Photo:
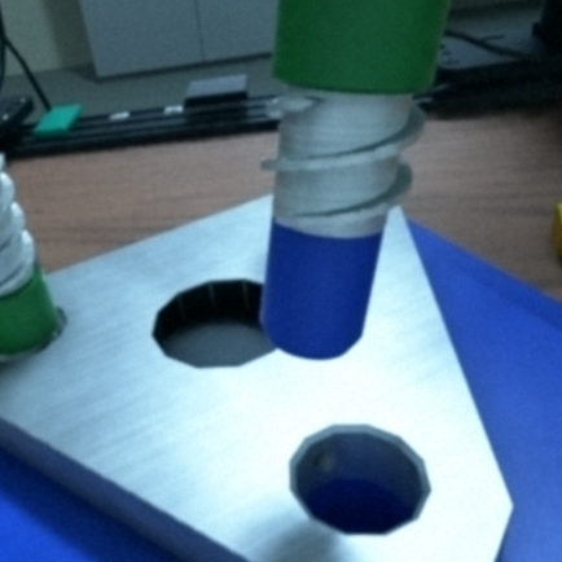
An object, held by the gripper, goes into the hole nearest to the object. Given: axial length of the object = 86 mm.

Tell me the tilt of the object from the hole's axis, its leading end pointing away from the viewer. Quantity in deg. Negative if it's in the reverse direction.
-10.5
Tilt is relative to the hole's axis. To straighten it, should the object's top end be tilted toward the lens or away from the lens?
Toward the lens, 10.5 degrees.
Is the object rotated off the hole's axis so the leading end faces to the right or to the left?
Left
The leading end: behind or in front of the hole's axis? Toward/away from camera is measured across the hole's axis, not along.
Behind
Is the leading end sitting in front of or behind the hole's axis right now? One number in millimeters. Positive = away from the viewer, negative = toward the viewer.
5
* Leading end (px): (308, 339)
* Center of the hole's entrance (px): (357, 474)
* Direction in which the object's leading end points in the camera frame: [-0.04, 0.89, 0.45]
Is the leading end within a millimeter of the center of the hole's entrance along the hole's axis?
No
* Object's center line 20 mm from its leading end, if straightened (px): (302, 229)
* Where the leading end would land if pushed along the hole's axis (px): (314, 449)
